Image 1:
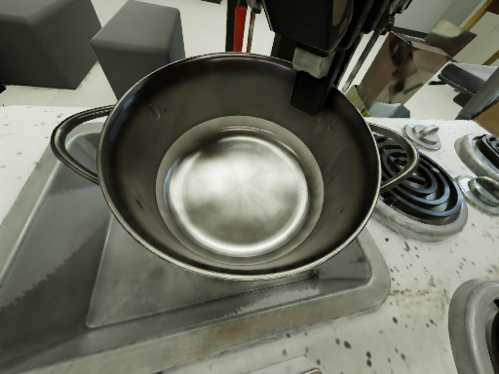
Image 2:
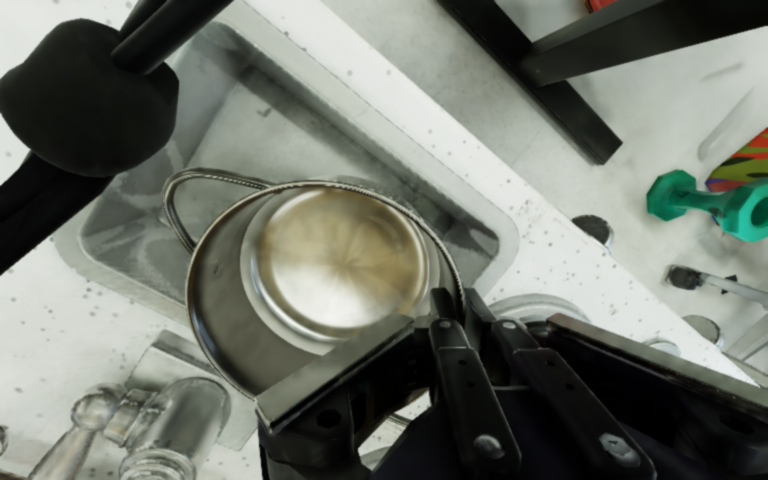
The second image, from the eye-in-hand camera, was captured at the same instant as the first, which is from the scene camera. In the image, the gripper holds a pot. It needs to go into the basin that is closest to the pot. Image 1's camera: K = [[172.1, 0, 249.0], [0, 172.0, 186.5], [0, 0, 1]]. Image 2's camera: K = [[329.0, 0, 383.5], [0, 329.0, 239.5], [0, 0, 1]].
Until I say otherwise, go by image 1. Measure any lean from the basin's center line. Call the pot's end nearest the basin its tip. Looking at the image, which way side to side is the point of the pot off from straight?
Right

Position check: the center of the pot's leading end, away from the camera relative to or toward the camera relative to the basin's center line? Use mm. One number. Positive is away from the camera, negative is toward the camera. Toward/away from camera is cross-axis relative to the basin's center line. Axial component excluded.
+9.2

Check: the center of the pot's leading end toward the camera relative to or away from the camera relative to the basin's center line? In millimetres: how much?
9.2 mm away

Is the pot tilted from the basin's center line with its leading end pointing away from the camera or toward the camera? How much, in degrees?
8 degrees away
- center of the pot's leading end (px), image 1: (242, 185)
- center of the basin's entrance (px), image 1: (211, 198)
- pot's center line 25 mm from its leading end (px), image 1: (244, 168)
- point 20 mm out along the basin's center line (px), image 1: (210, 184)
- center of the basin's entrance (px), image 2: (307, 244)
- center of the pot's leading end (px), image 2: (343, 265)
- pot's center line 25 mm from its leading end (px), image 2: (337, 283)
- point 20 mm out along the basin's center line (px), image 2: (304, 255)
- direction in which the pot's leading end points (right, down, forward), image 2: [0.02, -0.34, 0.94]
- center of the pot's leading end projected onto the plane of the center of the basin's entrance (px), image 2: (342, 259)
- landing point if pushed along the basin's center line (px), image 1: (240, 191)

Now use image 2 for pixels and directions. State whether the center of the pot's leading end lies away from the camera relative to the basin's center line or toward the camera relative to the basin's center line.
away

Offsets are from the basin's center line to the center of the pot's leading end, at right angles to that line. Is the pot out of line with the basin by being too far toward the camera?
No
